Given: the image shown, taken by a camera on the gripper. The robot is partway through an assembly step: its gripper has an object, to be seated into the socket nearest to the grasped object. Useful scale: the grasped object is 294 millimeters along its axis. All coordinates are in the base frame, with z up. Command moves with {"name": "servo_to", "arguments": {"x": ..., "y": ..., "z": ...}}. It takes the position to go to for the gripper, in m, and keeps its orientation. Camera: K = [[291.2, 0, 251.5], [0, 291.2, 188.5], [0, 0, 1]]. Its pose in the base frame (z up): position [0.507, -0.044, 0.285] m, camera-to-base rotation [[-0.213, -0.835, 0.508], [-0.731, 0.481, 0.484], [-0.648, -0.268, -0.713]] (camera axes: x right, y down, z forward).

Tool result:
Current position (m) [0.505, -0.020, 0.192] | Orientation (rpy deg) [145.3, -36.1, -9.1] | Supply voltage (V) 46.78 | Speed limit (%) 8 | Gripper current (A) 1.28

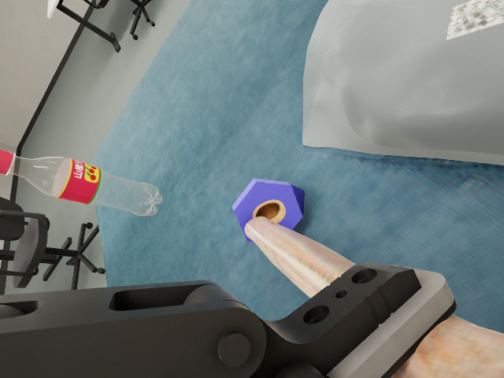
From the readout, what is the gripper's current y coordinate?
-0.020
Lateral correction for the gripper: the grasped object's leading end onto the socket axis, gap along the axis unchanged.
{"name": "servo_to", "arguments": {"x": 0.513, "y": -0.036, "z": 0.187}}
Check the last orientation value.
[145.3, -36.1, -9.1]
